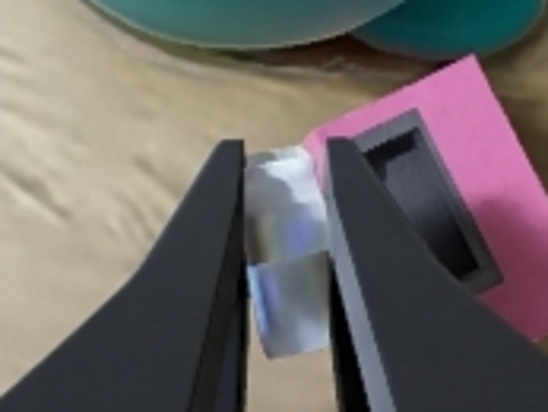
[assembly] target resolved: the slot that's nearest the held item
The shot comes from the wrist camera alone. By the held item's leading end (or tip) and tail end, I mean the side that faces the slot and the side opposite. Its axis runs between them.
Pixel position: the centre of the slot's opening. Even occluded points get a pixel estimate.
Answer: (424, 213)

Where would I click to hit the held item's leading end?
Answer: (281, 245)

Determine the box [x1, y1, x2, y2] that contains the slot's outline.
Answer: [356, 125, 490, 301]

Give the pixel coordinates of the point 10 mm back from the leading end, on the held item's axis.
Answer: (293, 270)

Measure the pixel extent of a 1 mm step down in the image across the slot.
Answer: 6.0

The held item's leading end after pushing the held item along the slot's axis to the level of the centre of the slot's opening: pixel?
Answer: (270, 242)

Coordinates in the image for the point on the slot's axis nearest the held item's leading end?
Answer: (467, 208)

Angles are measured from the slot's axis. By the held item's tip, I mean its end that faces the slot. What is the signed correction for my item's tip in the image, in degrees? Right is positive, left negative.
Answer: 5°

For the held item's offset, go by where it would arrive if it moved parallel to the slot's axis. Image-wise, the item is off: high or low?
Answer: Low

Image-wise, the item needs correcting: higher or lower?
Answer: Higher

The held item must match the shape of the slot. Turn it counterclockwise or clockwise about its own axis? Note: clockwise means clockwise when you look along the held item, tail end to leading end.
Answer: Counterclockwise

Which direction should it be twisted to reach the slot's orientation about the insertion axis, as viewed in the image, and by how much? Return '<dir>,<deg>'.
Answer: counterclockwise,13

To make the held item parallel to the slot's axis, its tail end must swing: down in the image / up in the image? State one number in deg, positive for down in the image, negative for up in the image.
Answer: -17

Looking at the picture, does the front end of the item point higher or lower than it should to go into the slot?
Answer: higher

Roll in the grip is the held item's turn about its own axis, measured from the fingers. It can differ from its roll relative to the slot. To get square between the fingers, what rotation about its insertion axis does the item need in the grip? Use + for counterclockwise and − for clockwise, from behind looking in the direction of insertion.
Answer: -8°

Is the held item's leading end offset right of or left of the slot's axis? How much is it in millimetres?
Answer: Left, 24.4 mm
